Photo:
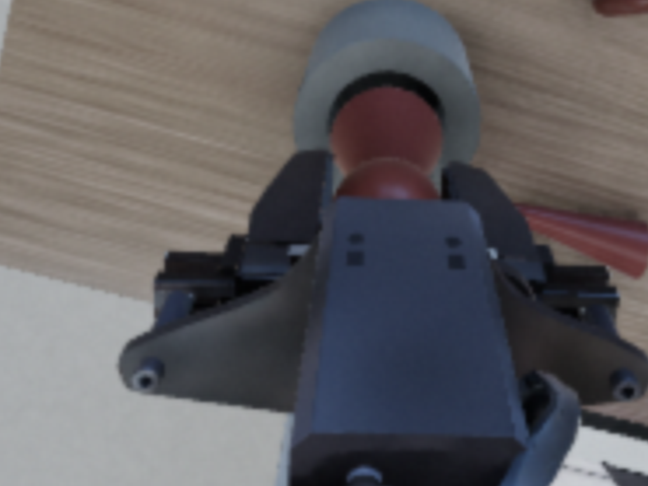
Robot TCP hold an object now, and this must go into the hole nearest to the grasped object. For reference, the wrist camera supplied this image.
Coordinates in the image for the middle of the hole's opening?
(387, 126)

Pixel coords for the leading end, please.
(386, 137)

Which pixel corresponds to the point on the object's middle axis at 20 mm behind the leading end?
(386, 164)

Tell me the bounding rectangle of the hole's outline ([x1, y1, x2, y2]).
[327, 71, 447, 180]

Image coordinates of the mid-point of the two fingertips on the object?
(386, 187)

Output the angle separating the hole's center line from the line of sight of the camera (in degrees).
28

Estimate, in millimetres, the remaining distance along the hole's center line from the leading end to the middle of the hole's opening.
Can't tell exactly at this size: about 0 to 15 mm. A closer look would settle it.

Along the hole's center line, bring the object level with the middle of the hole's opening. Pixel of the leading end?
(387, 126)
